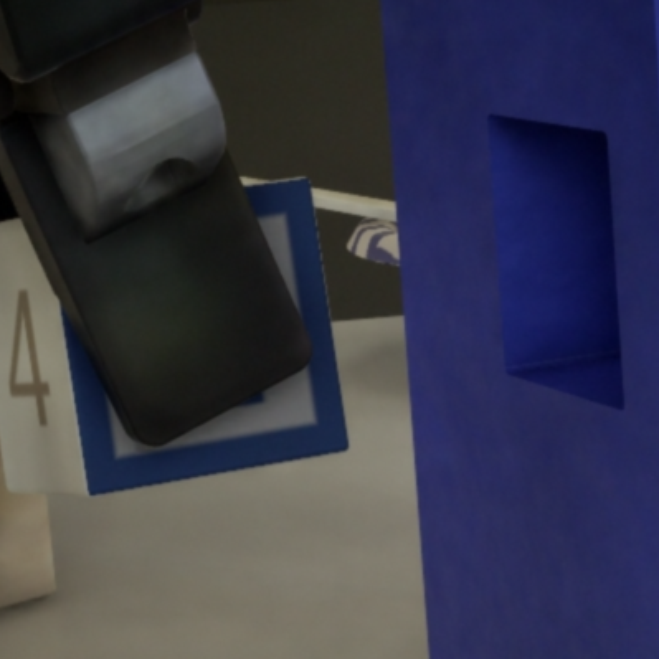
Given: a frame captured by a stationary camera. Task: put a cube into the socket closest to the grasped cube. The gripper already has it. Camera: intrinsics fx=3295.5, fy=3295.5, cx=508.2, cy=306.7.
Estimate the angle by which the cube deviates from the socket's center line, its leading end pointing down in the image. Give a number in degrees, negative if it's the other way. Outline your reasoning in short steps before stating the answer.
Leading end at (281, 318)
30 mm back along its center line: (25, 358)
If it were straight, that would be at (23, 354)
The difference has a component of 4.2 px down in the image
At about 9.25 px/mm, that's 4.2 / 9.25 = 0.5 mm
Its tail end leans asin(0.5 / 30) = 1° that way, so its leading end points up in the image
Answer: -1

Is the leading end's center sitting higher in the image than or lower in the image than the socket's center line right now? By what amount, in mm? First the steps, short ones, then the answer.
Leading end at (281, 318), socket at (553, 258)
Gap along the axis ≈ 33.1 mm
Pushed straight in, it lands at (547, 280)
Its miss has a component of 21.8 px down in the image
Scale that way ≈ 8.64 px/mm
Offset = 21.8 / 8.64 = 2.5 mm
Answer: Lower, 2.5 mm

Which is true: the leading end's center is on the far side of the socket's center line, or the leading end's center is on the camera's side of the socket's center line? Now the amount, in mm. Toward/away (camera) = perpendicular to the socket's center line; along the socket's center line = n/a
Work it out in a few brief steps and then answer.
Leading end at (281, 318), socket at (553, 258)
Gap along the axis ≈ 33.1 mm
Pushed straight in, it lands at (547, 280)
Its miss has a component of 9.2 px away from the camera
Scale that way ≈ 3.66 px/mm
Offset = 9.2 / 3.66 = 2.5 mm
Answer: Far side, 2.5 mm

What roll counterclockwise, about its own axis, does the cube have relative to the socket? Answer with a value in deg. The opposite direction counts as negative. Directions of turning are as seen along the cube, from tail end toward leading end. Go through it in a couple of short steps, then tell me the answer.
Across its leading end, its midline runs from (262, 185) to (301, 450)
Matched to the socket, that would run from (269, 185) to (294, 449)
So it's rolled about 9° counterclockwise
Answer: 9

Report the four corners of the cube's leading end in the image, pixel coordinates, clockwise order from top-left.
(216, 194), (311, 175), (352, 451), (254, 450)

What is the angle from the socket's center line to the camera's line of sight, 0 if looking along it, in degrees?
65°
